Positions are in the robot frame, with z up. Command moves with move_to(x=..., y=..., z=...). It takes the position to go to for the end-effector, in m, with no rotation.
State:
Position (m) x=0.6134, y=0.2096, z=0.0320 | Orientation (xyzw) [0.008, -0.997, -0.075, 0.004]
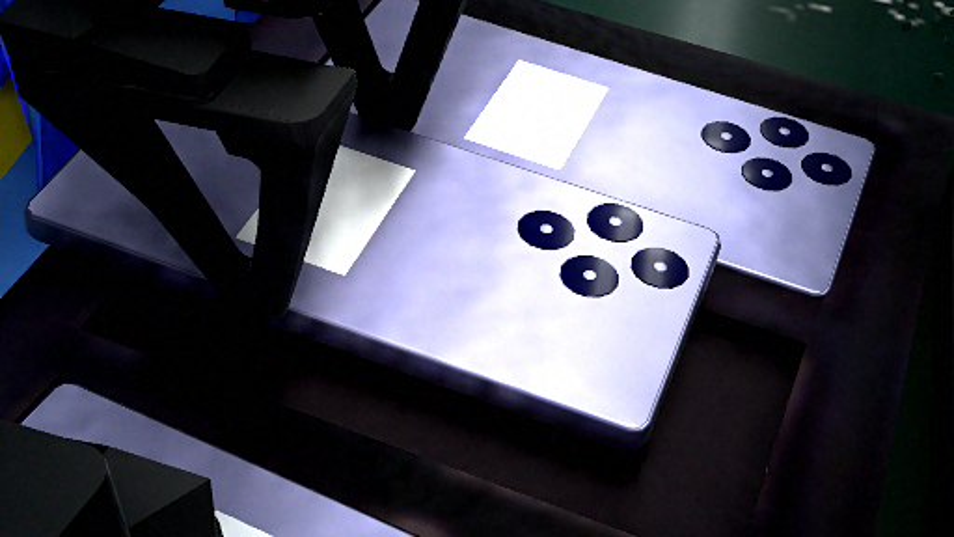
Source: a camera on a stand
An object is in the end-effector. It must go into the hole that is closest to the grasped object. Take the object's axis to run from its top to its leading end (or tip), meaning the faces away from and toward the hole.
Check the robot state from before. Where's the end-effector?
x=0.6134, y=0.2096, z=0.0320
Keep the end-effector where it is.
move_to(x=0.6134, y=0.2096, z=0.0320)
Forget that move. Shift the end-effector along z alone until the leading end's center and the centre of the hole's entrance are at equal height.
move_to(x=0.6134, y=0.2096, z=0.0268)
